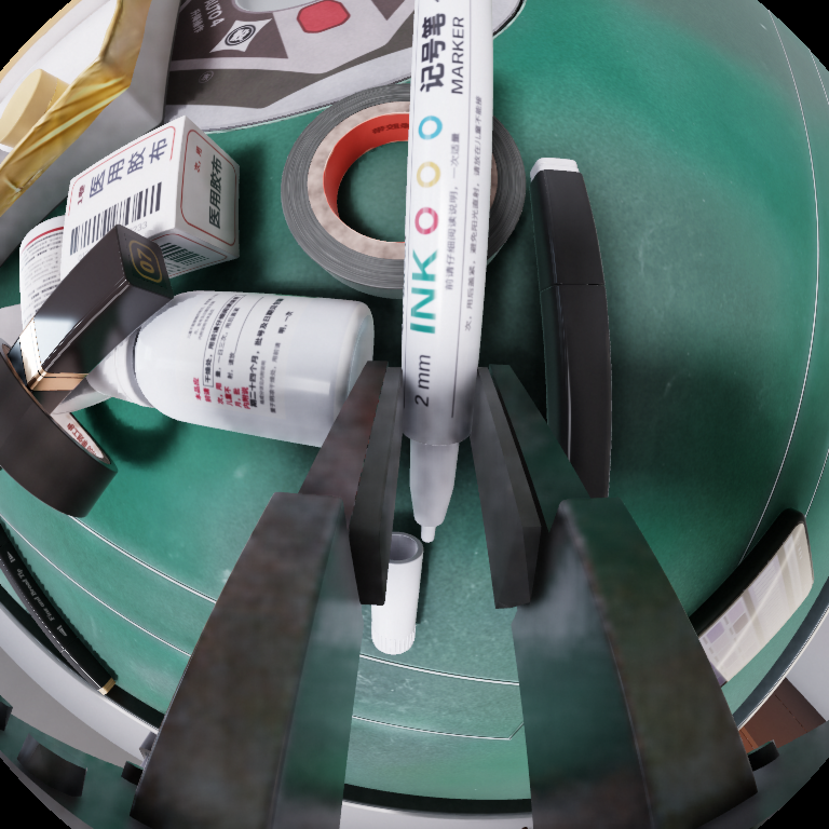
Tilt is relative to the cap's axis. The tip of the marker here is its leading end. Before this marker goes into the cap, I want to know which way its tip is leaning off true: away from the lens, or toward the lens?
Away from the lens
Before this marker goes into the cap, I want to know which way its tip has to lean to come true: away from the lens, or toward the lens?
Toward the lens
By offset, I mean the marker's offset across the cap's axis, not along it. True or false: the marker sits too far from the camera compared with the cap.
False
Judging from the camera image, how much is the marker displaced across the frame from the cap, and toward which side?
8.0 mm toward the right
